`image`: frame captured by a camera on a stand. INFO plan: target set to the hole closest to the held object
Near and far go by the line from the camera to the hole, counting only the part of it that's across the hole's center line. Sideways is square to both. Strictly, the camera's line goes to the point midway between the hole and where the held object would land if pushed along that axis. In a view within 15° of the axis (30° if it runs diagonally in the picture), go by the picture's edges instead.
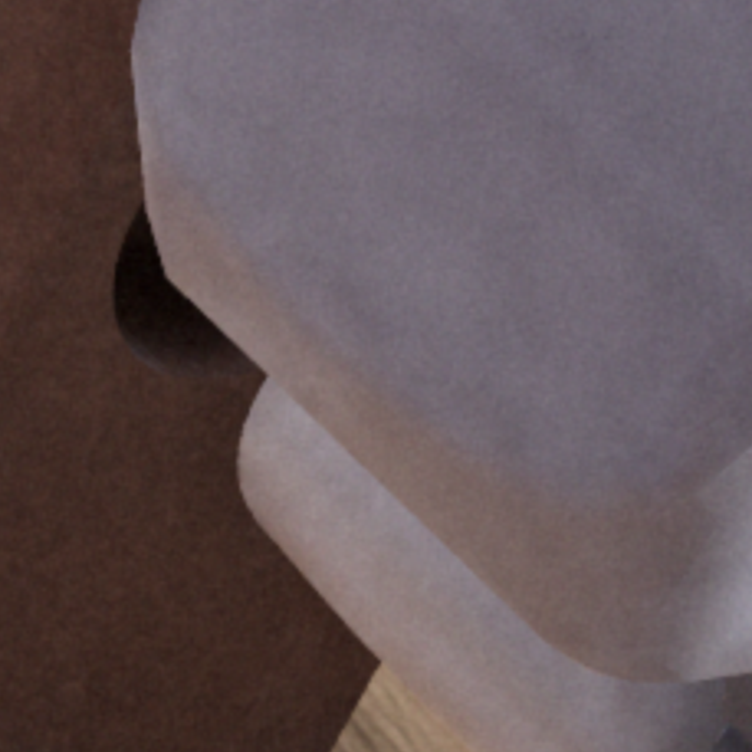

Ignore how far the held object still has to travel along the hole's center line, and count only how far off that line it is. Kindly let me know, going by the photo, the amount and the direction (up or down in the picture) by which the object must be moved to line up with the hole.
Up, 3.1 mm
